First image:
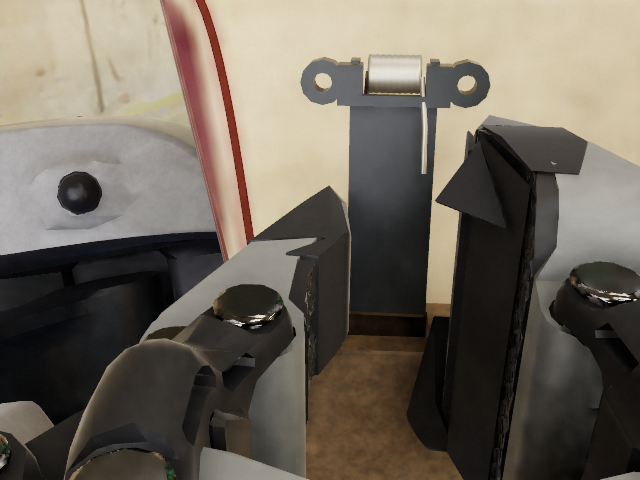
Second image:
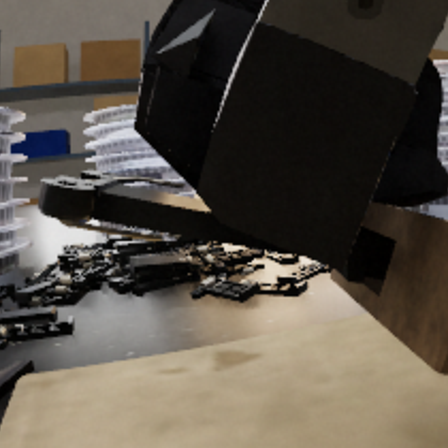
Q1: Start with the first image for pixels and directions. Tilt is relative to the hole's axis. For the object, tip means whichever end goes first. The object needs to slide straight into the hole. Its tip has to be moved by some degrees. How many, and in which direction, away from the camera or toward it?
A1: 5.3 degrees, away from the camera.
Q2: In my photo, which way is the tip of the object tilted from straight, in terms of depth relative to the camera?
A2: Toward the camera
